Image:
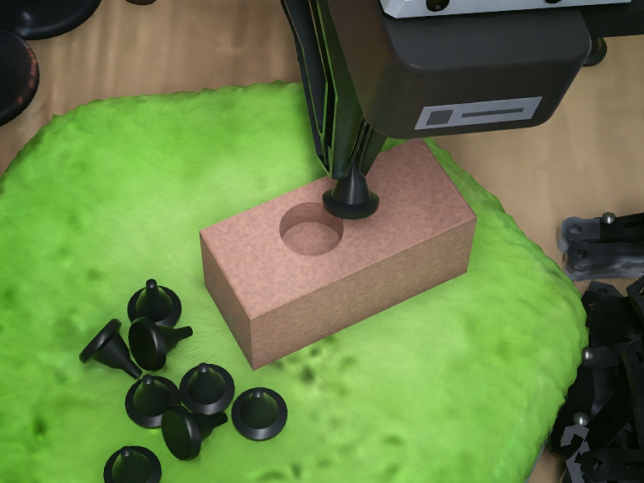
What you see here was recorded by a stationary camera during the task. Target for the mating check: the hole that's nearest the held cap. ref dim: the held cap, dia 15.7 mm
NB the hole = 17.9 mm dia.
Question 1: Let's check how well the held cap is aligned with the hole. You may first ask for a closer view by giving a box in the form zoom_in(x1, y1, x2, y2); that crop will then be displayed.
zoom_in(190, 110, 420, 340)
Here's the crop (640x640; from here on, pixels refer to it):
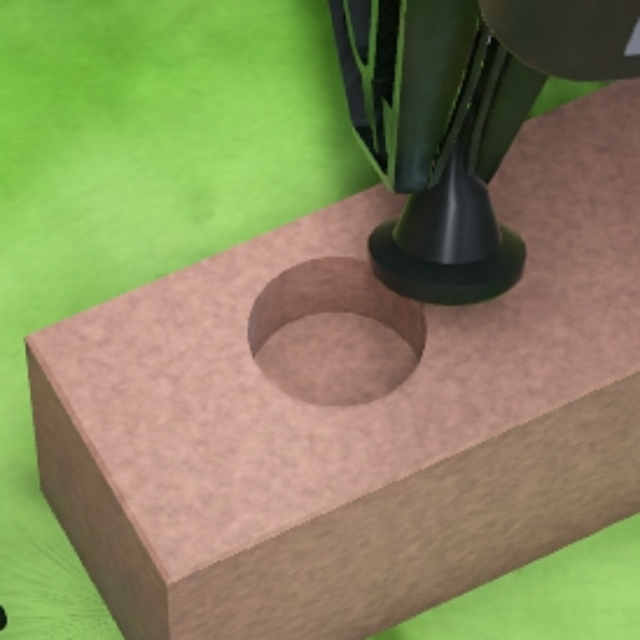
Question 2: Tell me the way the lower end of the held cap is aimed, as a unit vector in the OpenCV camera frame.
[-0.05, 0.87, 0.50]
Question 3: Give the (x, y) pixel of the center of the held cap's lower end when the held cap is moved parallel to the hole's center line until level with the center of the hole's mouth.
(443, 308)
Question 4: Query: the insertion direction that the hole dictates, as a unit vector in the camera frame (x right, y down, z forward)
[-0.01, 0.53, 0.85]
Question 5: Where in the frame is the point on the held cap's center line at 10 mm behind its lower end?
(451, 181)
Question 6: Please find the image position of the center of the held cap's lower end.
(445, 271)
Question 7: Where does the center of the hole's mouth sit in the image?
(337, 331)
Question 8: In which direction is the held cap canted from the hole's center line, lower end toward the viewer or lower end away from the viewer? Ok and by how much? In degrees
Toward, 28°
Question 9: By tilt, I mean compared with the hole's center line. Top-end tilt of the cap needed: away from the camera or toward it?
The top end needs tilting 28° toward the camera.
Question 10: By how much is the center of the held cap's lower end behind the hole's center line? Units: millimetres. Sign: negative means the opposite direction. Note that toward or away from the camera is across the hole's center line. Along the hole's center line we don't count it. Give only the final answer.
3.2
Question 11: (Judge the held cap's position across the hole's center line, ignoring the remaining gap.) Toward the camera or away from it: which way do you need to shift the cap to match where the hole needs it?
Toward
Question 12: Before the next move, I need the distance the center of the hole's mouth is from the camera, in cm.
39.8 cm
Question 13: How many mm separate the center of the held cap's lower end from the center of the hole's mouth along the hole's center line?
6.7 mm
